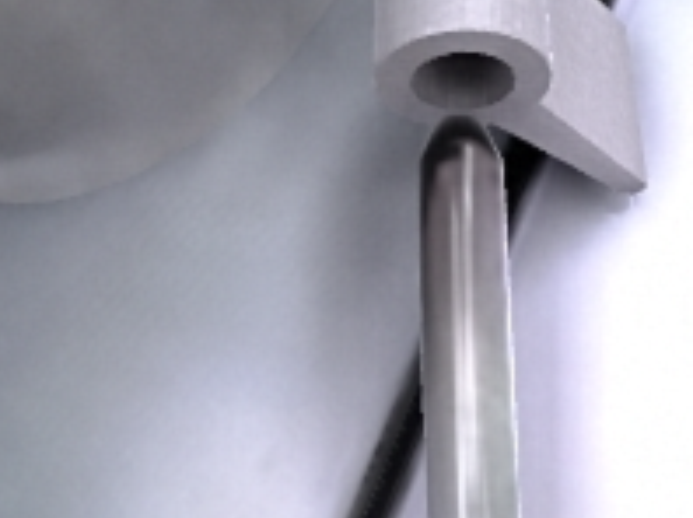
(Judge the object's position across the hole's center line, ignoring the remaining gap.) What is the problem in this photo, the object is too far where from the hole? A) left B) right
A
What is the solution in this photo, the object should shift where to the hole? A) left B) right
B
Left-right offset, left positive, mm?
1 mm
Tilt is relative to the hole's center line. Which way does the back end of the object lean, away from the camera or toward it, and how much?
Away from the camera, 4 degrees.
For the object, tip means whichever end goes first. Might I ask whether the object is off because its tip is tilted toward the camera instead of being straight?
Yes
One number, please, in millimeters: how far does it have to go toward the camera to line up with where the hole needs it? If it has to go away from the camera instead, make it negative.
+4 mm
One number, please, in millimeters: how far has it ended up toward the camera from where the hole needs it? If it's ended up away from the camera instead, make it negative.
-4 mm
